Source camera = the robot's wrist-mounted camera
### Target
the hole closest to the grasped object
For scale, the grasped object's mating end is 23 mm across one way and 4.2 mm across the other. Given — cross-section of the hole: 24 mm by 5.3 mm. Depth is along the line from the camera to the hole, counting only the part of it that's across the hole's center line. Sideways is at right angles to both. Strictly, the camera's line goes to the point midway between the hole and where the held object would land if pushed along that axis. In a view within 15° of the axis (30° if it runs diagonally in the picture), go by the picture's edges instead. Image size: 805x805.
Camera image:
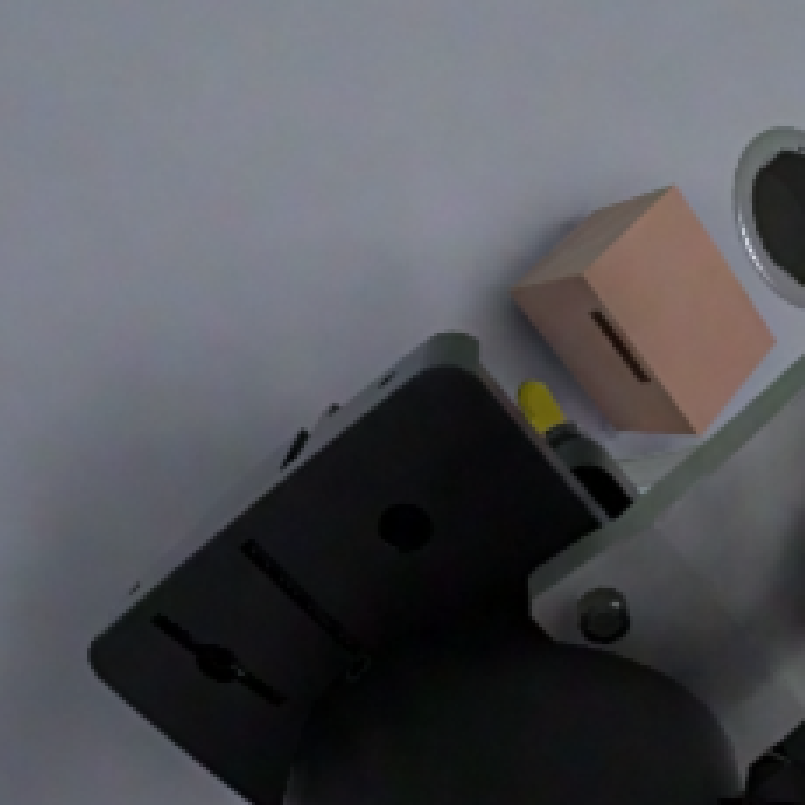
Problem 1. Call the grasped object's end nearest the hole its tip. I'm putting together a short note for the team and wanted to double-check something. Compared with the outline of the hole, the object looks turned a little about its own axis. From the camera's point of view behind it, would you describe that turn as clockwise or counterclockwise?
Clockwise

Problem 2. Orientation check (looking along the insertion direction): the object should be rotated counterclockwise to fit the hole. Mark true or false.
True

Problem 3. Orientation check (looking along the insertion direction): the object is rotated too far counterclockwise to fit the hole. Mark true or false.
False
